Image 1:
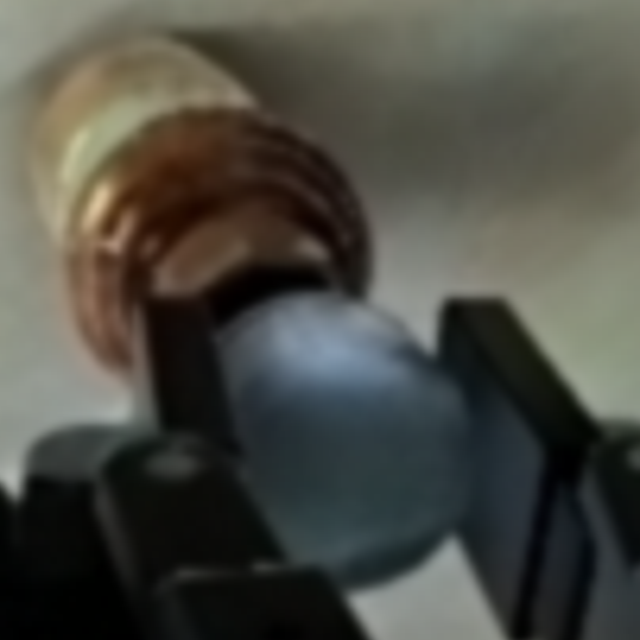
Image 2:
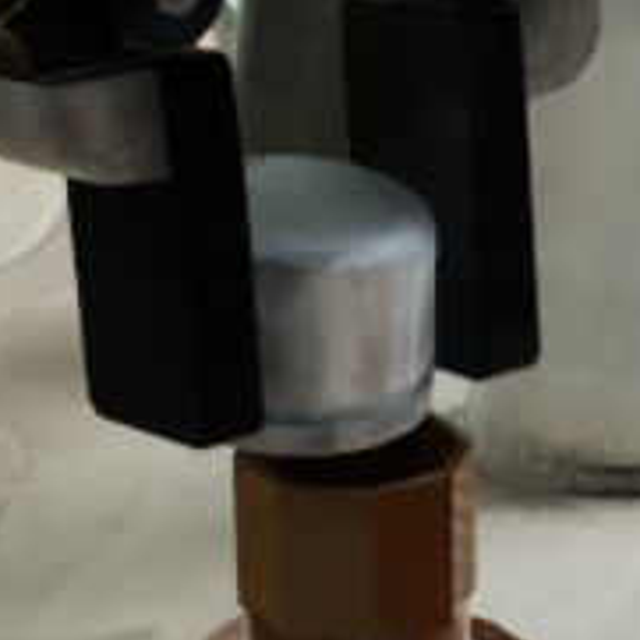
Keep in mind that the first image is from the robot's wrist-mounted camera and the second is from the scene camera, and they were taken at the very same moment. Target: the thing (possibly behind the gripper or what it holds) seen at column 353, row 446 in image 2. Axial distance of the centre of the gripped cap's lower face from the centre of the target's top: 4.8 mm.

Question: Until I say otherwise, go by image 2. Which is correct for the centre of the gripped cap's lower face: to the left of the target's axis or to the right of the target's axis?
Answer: Left
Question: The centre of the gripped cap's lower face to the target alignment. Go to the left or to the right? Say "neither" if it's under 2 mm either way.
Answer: Right
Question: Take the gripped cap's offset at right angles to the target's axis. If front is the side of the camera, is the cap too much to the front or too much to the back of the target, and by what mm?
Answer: Too much to the back, 4 mm.
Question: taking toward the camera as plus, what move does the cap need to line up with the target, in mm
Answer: +4 mm
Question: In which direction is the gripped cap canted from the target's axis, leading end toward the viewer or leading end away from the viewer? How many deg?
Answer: Away, 4°
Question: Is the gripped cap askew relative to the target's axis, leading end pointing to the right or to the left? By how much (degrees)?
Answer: Left, 5°
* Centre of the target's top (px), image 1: (277, 351)
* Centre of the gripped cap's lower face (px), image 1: (311, 422)
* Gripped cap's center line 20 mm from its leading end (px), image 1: (347, 467)
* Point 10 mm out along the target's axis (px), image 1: (294, 378)
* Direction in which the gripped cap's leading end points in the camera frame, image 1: [-0.04, -0.09, 1.00]
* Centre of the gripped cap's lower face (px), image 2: (285, 389)
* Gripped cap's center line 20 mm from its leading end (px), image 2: (297, 206)
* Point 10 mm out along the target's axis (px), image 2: (351, 353)
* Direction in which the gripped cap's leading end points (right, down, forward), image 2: [-0.06, 0.88, 0.47]
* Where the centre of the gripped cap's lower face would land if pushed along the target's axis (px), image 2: (286, 433)
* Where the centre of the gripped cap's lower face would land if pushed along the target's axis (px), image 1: (303, 408)
